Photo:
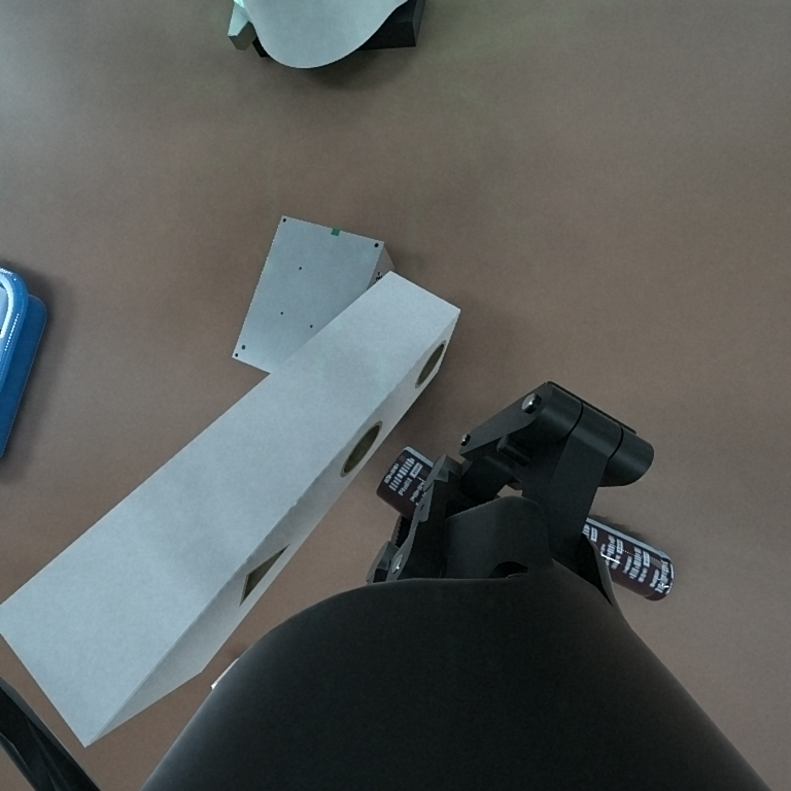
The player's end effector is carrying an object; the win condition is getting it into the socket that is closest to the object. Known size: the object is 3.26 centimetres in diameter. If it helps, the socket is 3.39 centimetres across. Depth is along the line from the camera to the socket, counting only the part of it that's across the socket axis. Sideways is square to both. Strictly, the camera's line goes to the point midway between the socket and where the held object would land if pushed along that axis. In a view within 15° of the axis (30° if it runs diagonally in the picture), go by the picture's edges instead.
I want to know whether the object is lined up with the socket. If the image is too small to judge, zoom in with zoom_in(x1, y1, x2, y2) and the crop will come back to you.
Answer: zoom_in(300, 380, 440, 520)
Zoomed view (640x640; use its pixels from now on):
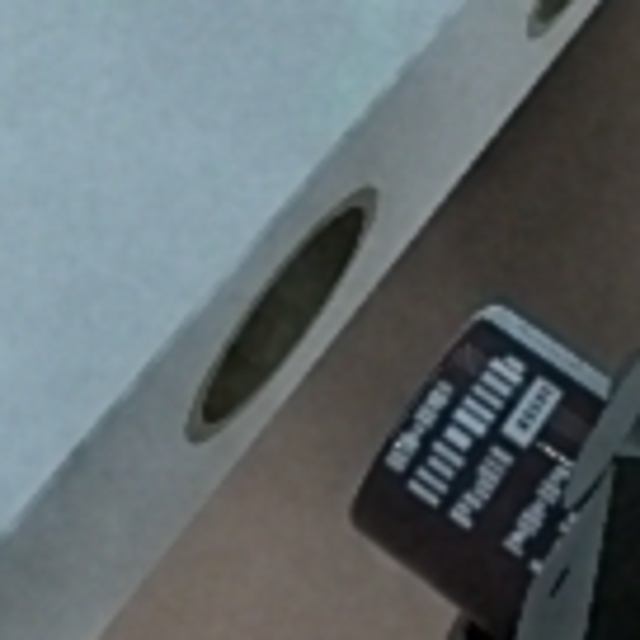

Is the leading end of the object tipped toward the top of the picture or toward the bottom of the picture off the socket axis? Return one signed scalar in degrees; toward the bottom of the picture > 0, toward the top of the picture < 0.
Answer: 0

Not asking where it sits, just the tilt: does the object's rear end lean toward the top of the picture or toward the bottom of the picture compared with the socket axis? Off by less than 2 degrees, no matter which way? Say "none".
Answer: none

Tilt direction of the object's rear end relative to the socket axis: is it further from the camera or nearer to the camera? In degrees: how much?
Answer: nearer, 1 degree

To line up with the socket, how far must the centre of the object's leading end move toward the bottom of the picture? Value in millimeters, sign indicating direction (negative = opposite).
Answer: 0.2

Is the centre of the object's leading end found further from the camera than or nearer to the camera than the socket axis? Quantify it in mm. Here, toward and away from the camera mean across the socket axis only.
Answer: Can't tell exactly from this view: somewhere between 7.0 mm nearer and 6.0 mm further. I'd look again from closer, or from another side.
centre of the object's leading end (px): (420, 409)
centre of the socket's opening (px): (286, 314)
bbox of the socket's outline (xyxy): [201, 205, 364, 423]
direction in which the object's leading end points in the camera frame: [-0.82, -0.53, 0.23]
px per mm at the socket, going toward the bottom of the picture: 7.8
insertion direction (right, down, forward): [-0.81, -0.54, 0.22]
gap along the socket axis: 21.6 mm
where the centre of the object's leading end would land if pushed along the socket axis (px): (283, 309)
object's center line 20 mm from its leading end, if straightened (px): (553, 507)
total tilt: 1 degree
